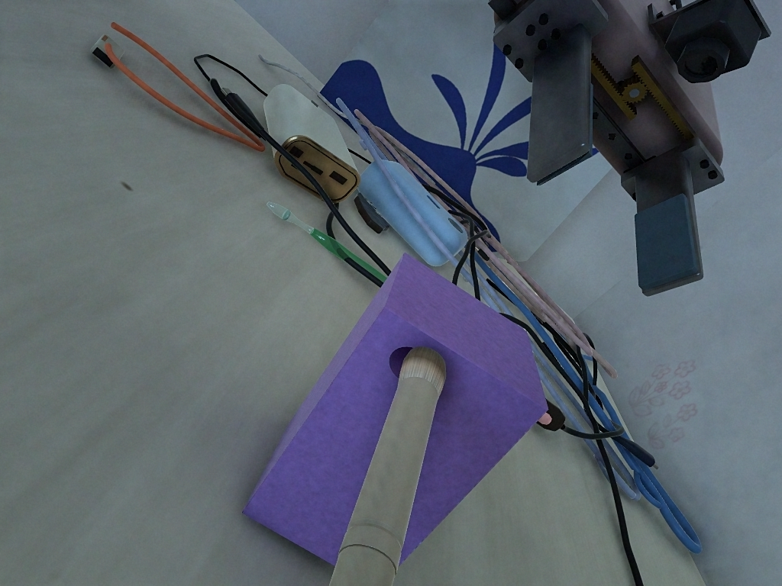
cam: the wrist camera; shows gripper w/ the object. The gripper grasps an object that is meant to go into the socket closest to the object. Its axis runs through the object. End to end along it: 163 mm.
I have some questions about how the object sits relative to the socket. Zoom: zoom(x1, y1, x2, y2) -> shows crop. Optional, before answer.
zoom(340, 270, 550, 480)
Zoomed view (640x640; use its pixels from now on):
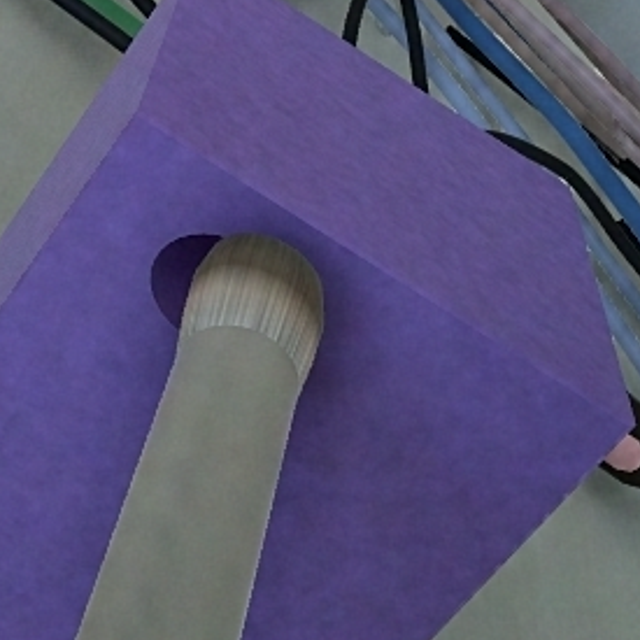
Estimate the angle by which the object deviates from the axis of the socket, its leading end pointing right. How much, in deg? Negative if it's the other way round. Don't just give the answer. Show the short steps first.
Leading end at [269, 264]
30 mm back along its center line: [181, 562]
If it were straight, that would be at [236, 518]
The difference has a component of 47.2 px left
At about 17.46 px/mm, that's 47.2 / 17.46 = 2.7 mm
Its rear end leans asin(2.7 / 30) = 5° that way, so its leading end points right
So: 5
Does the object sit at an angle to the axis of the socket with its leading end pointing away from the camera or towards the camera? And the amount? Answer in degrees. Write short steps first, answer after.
If it were straight, the object would be seen about 29° from end-on
It's seen about 37° from end-on
Its rear end leans 37 - 29 = 8° away from the camera, so its leading end points towards the camera
So: Towards, 8°
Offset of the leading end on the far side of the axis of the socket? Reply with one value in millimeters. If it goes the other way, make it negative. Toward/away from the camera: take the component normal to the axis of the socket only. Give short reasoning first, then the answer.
Leading end at [269, 264], socket at [217, 292]
Gap along the axis ≈ 0.9 mm
Pushed straight in, it lands at [270, 259]
Its miss has a component of 41.5 px towards the camera
Scale that way ≈ 11.57 px/mm
Offset = 41.5 / 11.57 = 3.6 mm
So: -3.6
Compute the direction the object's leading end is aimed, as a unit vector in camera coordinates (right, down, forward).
[0.23, -0.47, 0.85]
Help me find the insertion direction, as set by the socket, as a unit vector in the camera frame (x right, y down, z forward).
[0.13, -0.36, 0.92]
